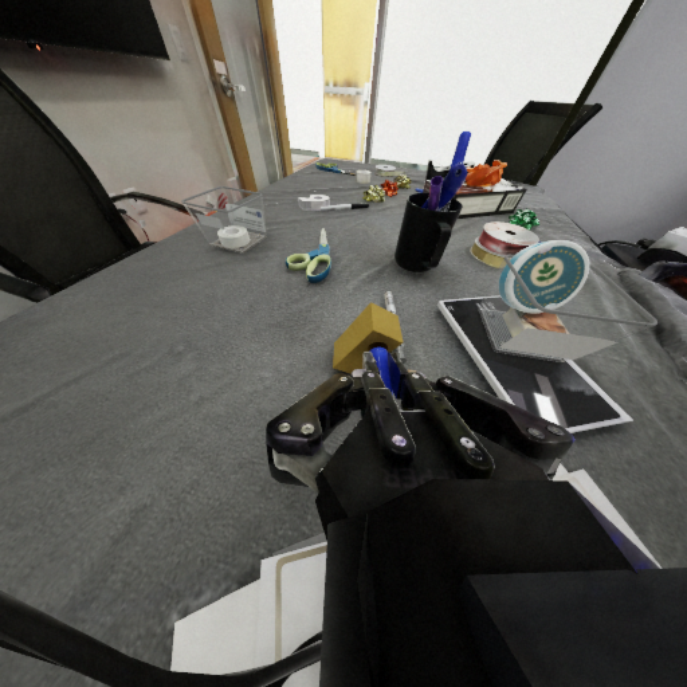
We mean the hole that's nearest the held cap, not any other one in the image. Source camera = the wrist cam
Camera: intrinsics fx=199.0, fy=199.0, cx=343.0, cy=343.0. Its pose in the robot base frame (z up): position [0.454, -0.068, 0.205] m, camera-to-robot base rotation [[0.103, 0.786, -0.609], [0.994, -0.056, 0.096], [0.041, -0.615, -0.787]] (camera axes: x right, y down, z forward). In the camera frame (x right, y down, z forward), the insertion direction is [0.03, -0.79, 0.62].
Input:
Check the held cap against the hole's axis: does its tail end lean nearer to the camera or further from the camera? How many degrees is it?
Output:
1° nearer
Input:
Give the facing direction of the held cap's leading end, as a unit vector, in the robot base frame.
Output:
[-0.99, 0.12, -0.02]
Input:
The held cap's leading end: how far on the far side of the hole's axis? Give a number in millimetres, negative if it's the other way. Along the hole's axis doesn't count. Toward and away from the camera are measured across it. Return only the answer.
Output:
-1.9
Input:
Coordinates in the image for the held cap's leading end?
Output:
(377, 352)
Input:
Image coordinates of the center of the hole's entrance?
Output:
(377, 348)
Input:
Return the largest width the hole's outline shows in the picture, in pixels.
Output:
21
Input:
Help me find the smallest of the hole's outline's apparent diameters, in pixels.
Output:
12
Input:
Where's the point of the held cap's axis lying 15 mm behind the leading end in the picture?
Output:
(379, 366)
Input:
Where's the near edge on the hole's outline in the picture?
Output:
(377, 342)
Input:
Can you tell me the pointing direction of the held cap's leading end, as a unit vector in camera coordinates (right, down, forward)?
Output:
[0.01, -0.78, 0.63]
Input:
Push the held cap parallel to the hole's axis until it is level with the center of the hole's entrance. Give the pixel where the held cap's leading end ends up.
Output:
(377, 347)
